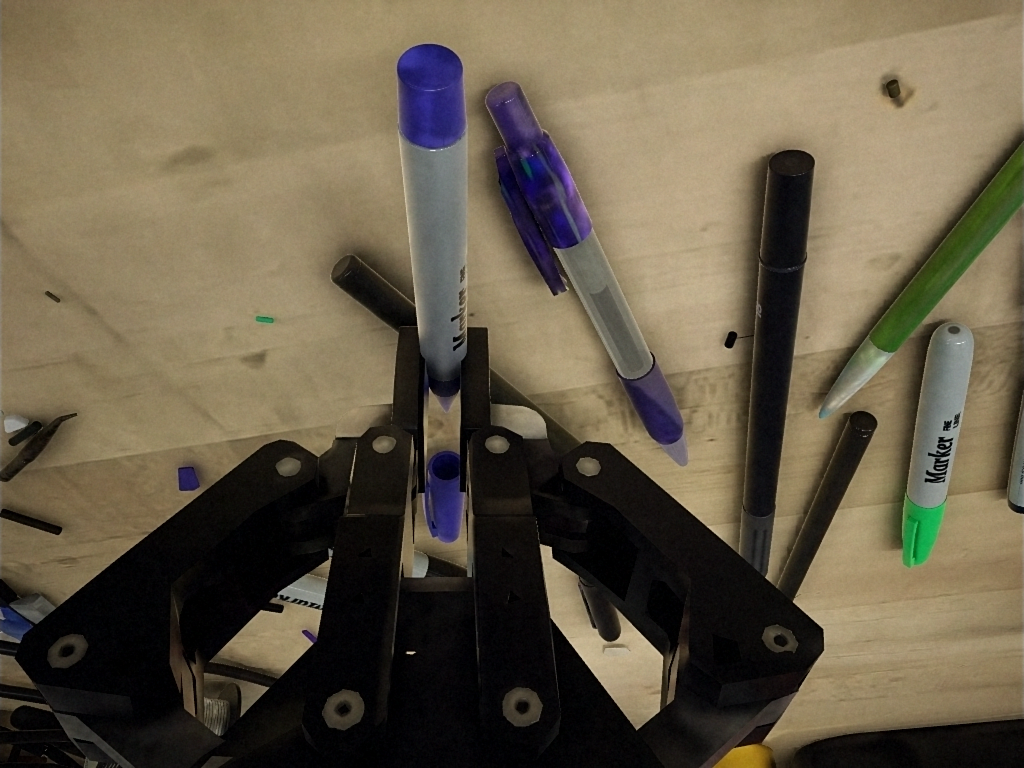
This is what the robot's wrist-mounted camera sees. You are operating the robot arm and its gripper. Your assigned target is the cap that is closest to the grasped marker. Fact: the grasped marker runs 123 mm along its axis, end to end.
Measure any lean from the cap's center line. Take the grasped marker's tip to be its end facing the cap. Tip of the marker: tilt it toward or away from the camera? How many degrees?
Toward, 10°
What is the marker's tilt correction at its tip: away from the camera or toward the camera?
The tip needs 10° toward the camera.
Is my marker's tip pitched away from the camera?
Yes.
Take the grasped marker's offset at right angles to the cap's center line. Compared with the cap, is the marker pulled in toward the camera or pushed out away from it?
Pushed out
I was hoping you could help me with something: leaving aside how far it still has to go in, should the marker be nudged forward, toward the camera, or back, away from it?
forward
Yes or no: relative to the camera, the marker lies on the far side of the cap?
Yes
